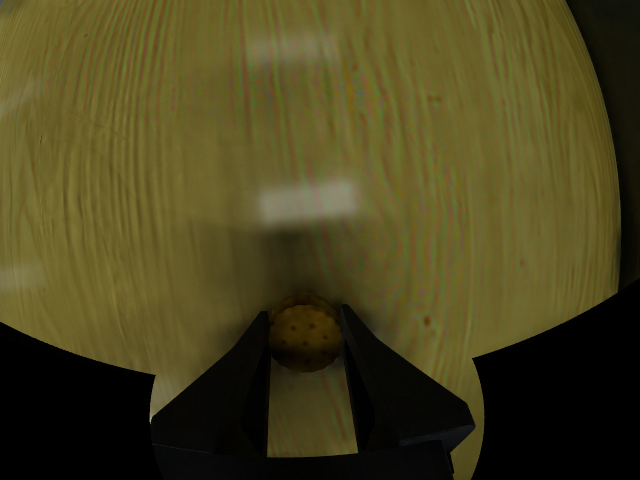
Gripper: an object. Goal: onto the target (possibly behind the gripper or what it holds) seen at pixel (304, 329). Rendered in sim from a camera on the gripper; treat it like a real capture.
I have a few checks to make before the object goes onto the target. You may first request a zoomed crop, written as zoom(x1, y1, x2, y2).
zoom(240, 270, 360, 390)
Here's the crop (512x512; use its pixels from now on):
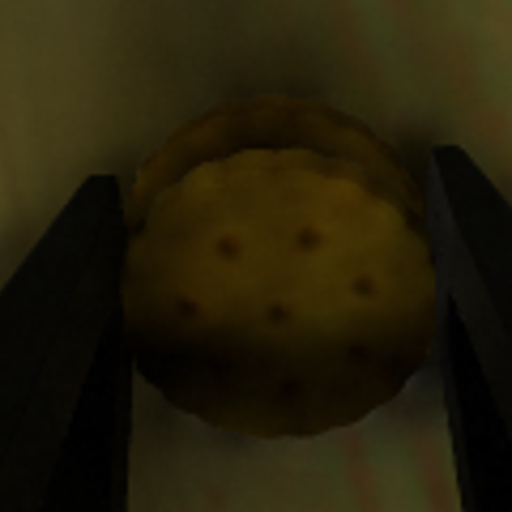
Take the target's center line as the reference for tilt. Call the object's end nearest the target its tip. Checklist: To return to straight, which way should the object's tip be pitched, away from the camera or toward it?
The tip should be pitched 6° away from the camera.
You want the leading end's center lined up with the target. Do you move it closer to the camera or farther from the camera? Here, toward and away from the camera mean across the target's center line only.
closer
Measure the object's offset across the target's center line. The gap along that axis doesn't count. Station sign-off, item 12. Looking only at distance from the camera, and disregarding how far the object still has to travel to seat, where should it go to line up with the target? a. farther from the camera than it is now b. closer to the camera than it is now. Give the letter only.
b
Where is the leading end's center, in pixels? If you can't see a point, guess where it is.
(279, 287)
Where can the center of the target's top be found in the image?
(274, 252)
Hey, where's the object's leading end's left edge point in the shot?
(119, 291)
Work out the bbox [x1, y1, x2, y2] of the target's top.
[120, 108, 426, 384]
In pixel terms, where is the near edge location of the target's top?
(268, 104)
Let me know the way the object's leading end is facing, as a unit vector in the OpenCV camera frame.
[-0.08, -0.18, 0.98]
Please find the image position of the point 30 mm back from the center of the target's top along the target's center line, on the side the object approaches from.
(278, 375)
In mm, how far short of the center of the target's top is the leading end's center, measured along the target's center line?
4 mm
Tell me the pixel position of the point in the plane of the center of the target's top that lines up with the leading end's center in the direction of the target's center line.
(278, 274)
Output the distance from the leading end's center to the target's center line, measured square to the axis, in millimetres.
3 mm
